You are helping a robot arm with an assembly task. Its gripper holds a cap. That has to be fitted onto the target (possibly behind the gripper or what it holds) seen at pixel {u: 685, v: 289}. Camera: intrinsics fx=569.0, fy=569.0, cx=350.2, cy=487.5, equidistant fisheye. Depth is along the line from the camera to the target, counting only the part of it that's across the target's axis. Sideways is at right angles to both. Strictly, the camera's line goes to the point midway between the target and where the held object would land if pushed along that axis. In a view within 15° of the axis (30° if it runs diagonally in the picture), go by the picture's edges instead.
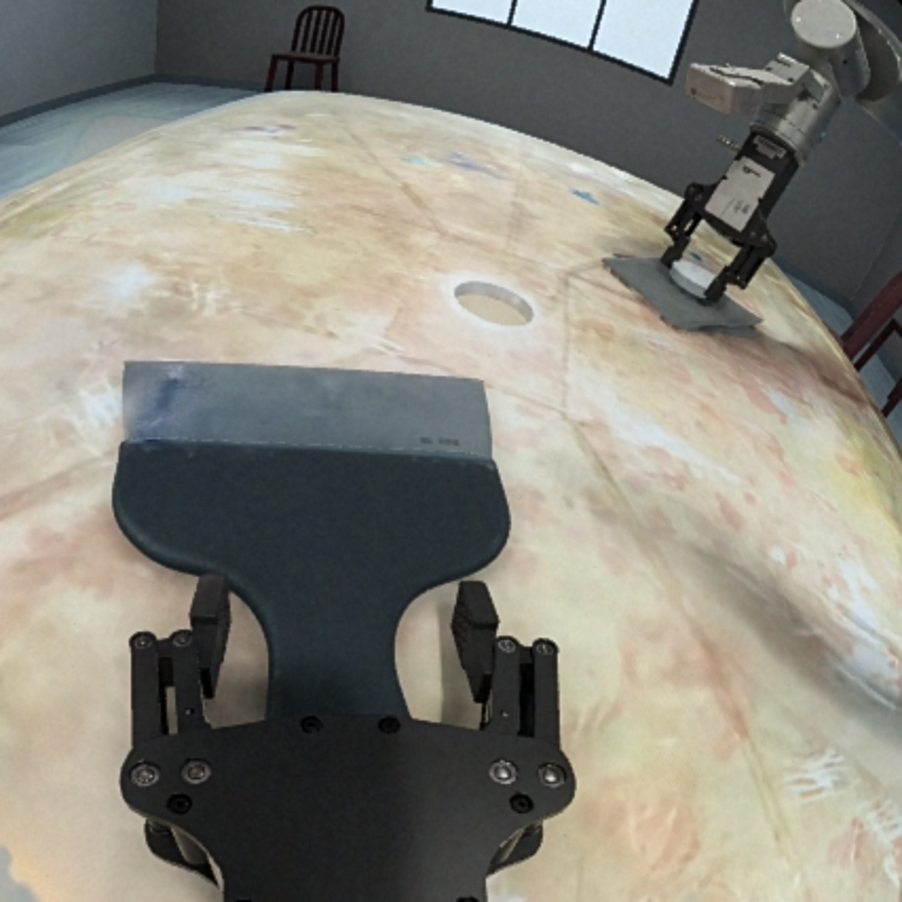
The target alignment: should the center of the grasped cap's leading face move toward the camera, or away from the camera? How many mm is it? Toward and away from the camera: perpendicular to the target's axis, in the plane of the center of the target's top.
Unclear from this view: probably between 34.0 mm toward and 7.0 mm toward. A closer look or another angle would help.
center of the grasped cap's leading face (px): (694, 284)
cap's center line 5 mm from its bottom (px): (696, 279)
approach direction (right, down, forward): [-0.14, 0.65, 0.74]
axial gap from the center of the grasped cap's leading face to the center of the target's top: 4.3 mm
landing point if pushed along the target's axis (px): (692, 288)
